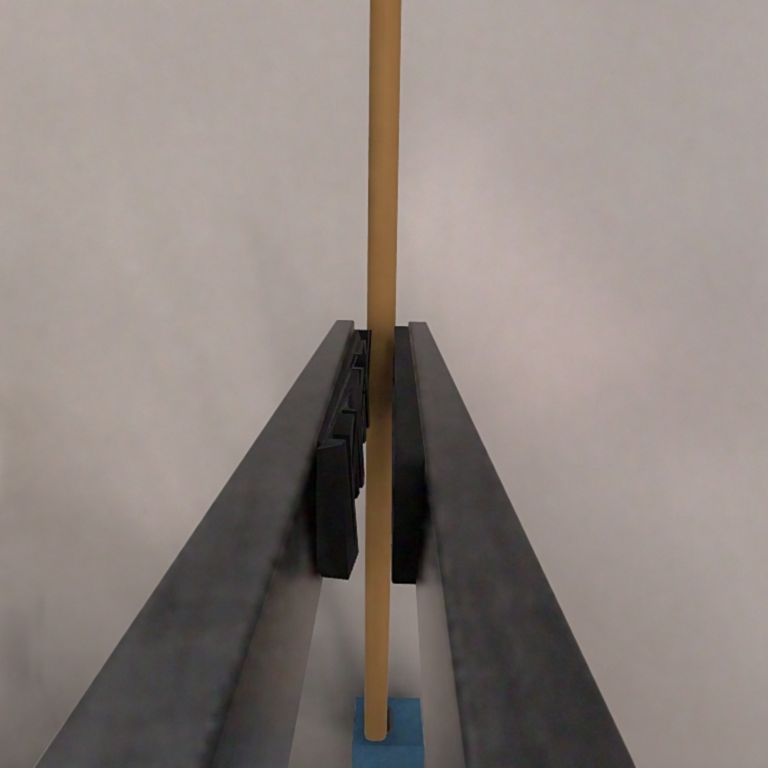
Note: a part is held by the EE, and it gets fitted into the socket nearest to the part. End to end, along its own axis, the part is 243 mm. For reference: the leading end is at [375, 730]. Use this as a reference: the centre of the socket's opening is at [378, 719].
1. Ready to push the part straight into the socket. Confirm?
Not yet. Swing the part's rear end 9° away from the viewer, pivoting on its leading end. Shift the part 1 mm to the right and 10 mm away from the viewer. Then push it straight in.
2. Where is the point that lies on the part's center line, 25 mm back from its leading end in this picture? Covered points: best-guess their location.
[376, 672]
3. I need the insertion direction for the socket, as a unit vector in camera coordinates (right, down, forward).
[-0.01, 0.99, 0.14]
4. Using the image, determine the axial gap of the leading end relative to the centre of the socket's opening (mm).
7
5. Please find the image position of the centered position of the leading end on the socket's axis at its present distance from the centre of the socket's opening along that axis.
[378, 700]
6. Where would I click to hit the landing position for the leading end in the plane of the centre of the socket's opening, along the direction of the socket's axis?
[375, 750]
